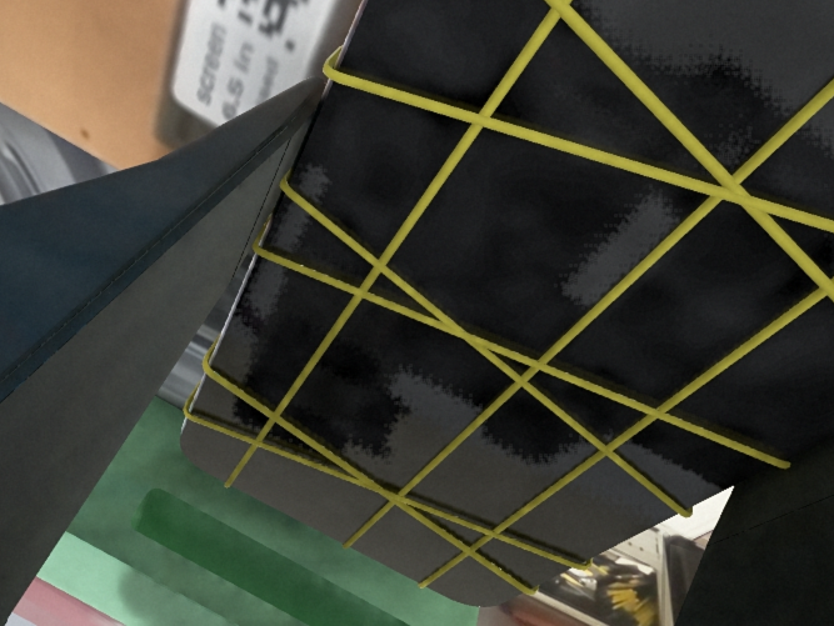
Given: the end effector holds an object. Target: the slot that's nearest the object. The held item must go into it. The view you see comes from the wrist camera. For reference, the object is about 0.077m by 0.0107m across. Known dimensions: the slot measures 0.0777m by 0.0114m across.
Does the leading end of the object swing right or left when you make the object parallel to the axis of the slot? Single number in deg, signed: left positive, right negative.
-1
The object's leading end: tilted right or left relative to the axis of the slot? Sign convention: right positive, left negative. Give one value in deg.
-1
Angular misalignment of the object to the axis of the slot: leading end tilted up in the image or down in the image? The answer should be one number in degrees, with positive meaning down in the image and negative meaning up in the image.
1
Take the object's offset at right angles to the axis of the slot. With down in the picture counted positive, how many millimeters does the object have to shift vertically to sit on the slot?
3.0 mm
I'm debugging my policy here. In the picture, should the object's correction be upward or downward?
Downward
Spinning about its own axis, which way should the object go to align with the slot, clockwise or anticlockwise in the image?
It should go clockwise.
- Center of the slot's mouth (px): (277, 579)
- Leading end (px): (331, 521)
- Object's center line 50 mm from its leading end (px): (445, 405)
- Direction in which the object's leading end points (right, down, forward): [-0.39, 0.65, 0.65]
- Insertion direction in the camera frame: [-0.37, 0.65, 0.66]
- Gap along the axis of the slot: 32.2 mm
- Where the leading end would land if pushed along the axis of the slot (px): (288, 567)
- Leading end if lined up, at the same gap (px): (320, 534)
